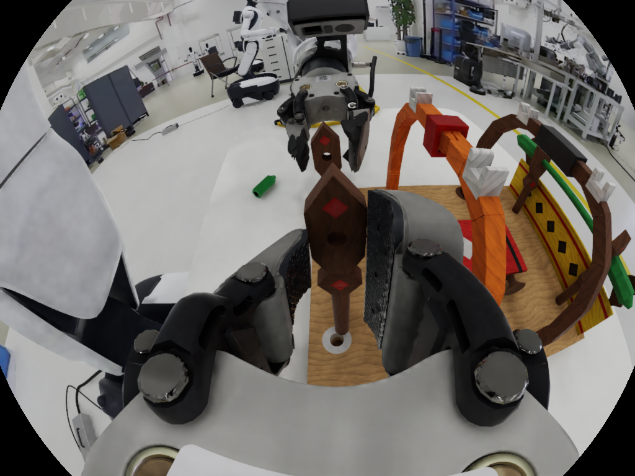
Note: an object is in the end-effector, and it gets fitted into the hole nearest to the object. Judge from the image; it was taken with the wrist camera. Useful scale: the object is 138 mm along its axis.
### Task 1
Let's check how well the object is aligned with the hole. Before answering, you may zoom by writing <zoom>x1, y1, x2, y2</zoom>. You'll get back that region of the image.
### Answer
<zoom>290, 290, 390, 390</zoom>
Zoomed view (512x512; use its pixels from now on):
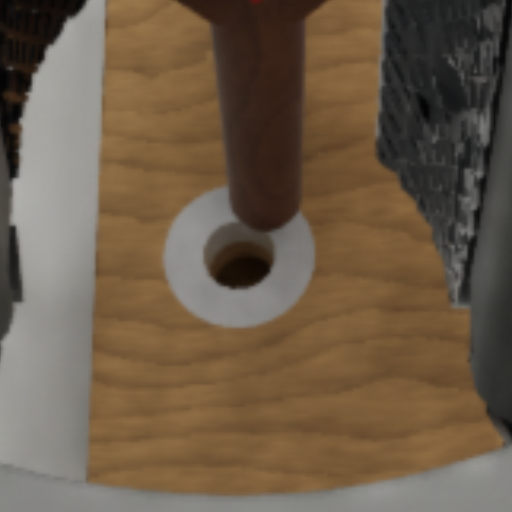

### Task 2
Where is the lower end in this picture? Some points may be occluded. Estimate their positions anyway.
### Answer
[265, 206]

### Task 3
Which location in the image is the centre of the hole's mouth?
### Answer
[239, 255]

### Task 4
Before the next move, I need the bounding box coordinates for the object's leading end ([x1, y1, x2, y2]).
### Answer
[235, 179, 296, 234]

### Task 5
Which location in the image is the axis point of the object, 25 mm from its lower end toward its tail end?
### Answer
[263, 138]

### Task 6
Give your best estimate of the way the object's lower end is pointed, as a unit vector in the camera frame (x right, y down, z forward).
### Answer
[0.10, 0.71, 0.70]

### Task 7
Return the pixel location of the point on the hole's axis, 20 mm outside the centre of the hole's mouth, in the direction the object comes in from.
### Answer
[231, 222]

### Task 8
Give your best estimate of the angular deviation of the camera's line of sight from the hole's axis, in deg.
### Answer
14

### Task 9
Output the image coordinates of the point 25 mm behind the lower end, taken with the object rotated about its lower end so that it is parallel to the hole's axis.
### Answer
[259, 156]

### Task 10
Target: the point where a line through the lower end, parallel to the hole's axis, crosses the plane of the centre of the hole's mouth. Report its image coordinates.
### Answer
[267, 219]

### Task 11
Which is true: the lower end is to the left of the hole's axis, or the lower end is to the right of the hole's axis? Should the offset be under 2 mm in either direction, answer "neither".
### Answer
Right

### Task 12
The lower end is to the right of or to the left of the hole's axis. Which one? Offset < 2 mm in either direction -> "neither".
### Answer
Right

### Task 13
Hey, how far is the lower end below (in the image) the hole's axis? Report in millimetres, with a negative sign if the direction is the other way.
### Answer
-5.8

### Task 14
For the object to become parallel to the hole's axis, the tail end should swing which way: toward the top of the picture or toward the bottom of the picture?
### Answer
Down

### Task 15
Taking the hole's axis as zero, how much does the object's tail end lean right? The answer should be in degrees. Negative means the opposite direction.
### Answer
+1
